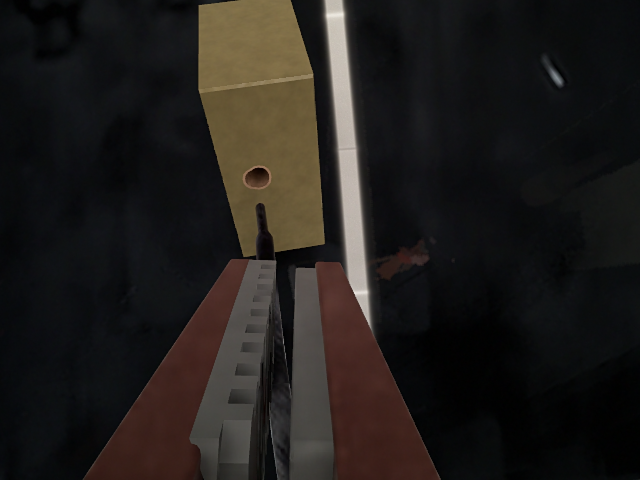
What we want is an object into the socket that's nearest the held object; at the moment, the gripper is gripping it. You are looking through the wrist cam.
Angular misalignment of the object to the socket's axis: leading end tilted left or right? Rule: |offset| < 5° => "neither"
neither

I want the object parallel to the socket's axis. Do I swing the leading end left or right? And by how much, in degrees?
right, 1°

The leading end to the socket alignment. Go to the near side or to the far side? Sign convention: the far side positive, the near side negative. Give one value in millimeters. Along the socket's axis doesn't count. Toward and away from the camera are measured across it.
-6.1

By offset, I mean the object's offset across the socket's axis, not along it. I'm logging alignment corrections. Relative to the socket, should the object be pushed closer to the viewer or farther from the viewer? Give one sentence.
It should be pushed closer to the viewer.

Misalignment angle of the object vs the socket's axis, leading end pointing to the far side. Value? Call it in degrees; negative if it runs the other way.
2

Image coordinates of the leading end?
(260, 207)

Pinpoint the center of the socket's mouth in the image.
(257, 177)

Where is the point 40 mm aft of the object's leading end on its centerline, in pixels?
(283, 375)

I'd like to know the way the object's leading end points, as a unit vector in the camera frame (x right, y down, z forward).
[-0.18, -0.71, 0.69]

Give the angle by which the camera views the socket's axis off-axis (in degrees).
40°

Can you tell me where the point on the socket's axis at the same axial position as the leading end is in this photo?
(258, 185)

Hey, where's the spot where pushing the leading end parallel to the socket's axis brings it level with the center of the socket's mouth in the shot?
(259, 199)
